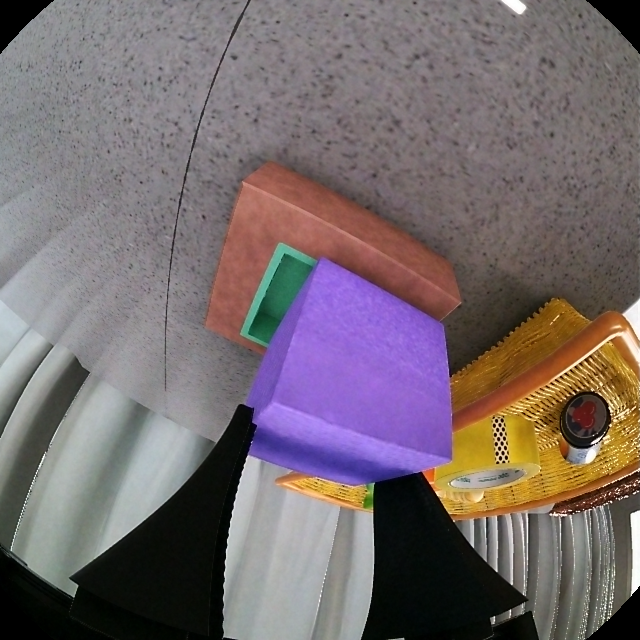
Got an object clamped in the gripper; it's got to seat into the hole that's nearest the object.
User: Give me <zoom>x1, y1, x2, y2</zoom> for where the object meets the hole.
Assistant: <zoom>190, 160, 570, 540</zoom>
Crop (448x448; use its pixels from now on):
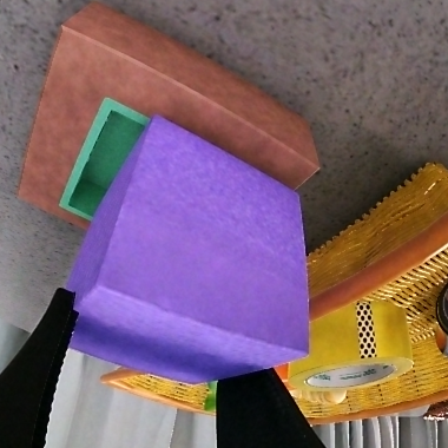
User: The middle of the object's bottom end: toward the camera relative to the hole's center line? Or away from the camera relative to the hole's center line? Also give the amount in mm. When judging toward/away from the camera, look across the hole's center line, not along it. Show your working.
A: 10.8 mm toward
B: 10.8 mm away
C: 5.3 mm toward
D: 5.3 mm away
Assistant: Leading end at [189, 202], hole at [152, 196]
Gap along the axis ≈ 3.6 mm
Pushed straight in, it lands at [190, 196]
Its miss has a component of 9.0 px toward the camera
Scale that way ≈ 1.7 px/mm
Offset = 9.0 / 1.7 = 5.3 mm
Final answer: C
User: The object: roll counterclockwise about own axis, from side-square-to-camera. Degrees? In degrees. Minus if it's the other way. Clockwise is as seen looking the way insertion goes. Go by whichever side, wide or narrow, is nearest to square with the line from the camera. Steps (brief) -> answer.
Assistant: Across its leading end, its midline runs from [119, 169] to [250, 232]
Square to the camera, that would run from [114, 190] to [264, 214]
So it's rolled about 24° clockwise
Final answer: -24
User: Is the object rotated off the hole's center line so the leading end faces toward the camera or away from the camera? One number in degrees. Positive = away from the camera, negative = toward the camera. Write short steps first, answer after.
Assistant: Leading end at [189, 202]
50 mm back along its center line: [167, 325]
If it were straight, that would be at [167, 324]
The difference has a component of 0.6 px away from the camera
At about 1.2 px/mm, that's 0.6 / 1.2 = 0.5 mm
Its back end leans asin(0.5 / 50) = 1° that way, so its leading end points toward the camera
Final answer: -1
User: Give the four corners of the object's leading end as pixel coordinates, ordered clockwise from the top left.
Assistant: [154, 111], [299, 192], [211, 261], [95, 210]
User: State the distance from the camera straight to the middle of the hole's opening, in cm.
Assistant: 13.7 cm
